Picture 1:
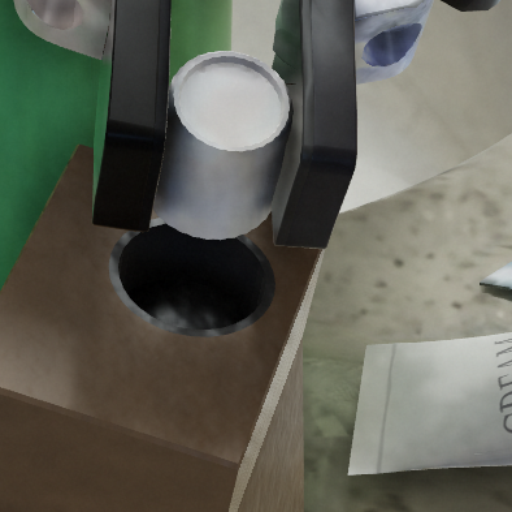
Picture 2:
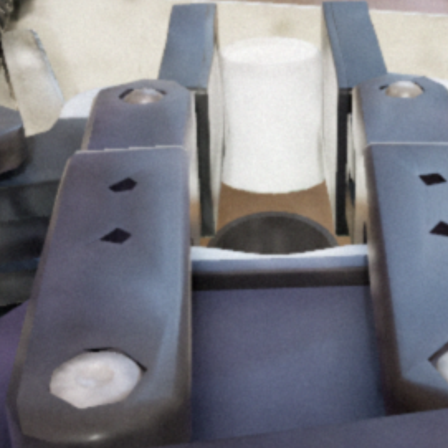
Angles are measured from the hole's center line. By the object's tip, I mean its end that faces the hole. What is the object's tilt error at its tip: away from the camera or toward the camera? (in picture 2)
The tip is off by 15.8° toward the camera.
